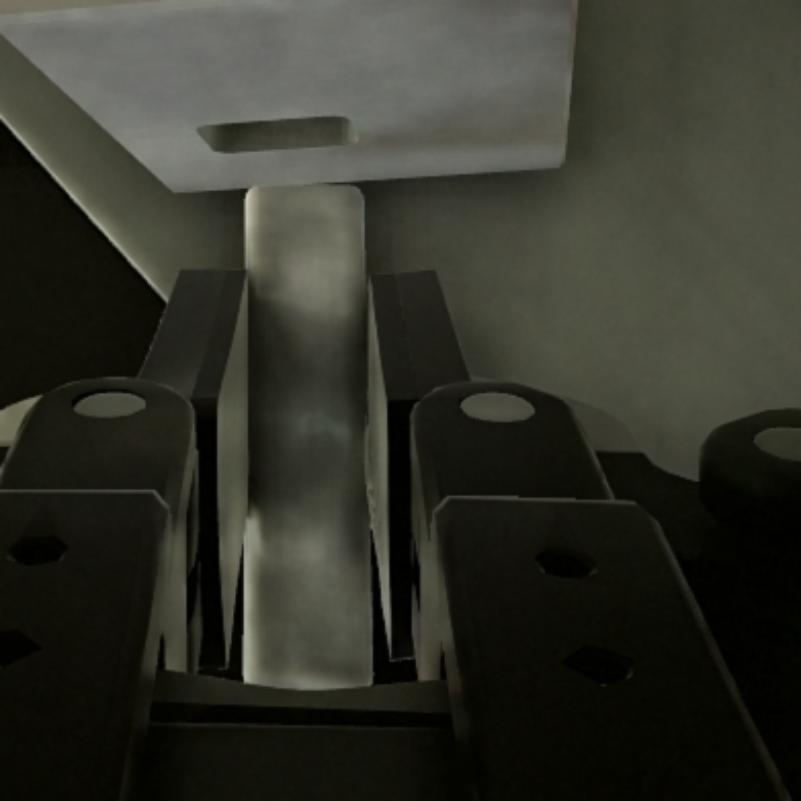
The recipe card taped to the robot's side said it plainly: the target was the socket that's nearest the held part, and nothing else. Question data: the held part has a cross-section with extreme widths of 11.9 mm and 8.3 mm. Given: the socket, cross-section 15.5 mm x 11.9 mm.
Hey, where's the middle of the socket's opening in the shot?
x=278, y=135
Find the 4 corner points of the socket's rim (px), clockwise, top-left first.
x=191, y=126, x=347, y=114, x=361, y=144, x=215, y=154
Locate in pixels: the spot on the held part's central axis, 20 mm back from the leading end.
x=305, y=389
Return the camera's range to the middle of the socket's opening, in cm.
15.1 cm
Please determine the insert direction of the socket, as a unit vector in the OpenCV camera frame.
[-0.02, -0.96, 0.29]
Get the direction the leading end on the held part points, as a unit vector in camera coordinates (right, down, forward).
[0.01, -0.96, 0.29]
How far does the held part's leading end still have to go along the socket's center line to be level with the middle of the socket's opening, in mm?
5.1 mm
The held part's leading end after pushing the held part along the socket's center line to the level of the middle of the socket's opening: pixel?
x=301, y=142
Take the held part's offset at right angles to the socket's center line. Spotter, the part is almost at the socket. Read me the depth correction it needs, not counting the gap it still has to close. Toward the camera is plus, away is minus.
+3.2 mm
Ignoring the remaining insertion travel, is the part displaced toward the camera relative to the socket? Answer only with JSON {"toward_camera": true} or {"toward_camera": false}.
{"toward_camera": false}
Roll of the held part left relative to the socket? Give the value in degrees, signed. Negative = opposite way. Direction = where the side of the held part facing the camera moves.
-10.2
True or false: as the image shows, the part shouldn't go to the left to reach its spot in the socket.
False
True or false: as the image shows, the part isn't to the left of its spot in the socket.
True
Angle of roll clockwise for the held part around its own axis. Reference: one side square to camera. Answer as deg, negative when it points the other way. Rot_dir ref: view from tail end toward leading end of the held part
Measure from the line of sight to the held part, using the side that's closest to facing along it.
1.9
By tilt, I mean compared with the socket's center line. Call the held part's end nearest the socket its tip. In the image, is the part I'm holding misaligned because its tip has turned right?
Yes
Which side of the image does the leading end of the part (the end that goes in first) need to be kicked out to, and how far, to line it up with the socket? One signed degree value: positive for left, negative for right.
1.7°
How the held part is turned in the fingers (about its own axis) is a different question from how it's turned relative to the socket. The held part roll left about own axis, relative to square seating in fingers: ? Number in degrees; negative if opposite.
-2.0
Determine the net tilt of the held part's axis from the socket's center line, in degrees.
1.7
